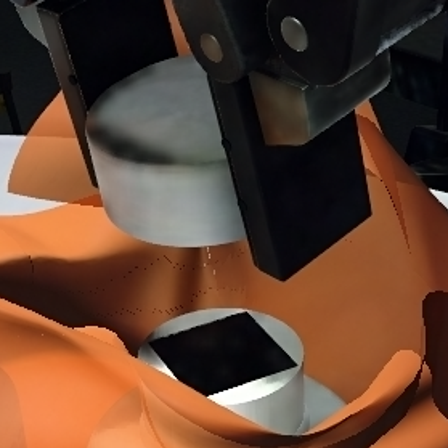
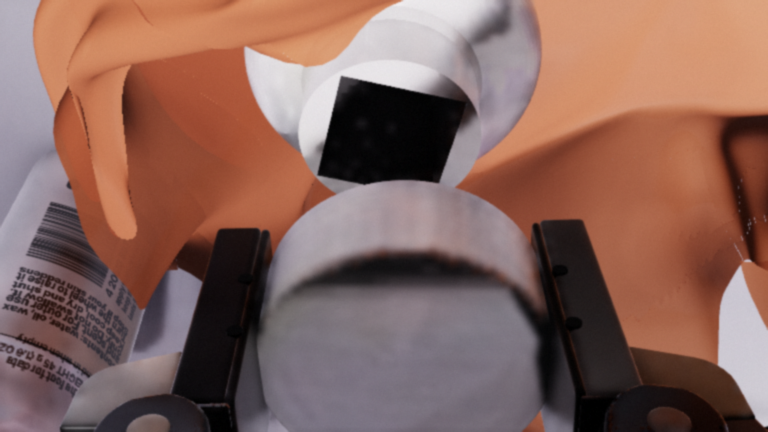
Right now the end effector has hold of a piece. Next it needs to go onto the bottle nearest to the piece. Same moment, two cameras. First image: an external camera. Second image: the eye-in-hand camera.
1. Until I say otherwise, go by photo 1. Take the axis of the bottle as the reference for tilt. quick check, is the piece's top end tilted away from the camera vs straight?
no
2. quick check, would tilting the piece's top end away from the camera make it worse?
no
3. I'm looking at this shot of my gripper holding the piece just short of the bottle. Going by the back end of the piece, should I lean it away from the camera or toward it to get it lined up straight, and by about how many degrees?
Away from the camera, 4°
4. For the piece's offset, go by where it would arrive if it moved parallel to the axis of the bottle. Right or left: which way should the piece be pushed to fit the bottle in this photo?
It should be pushed to the left.
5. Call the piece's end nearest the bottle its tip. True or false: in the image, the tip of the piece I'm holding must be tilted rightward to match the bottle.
False
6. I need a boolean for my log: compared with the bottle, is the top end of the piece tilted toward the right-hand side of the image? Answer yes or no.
no
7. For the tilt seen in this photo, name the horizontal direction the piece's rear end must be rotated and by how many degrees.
Right, 6°
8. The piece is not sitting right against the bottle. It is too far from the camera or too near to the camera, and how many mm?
Too far from the camera, by 4 mm.
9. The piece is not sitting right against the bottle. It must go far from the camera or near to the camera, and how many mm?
Near to the camera, by 4 mm.
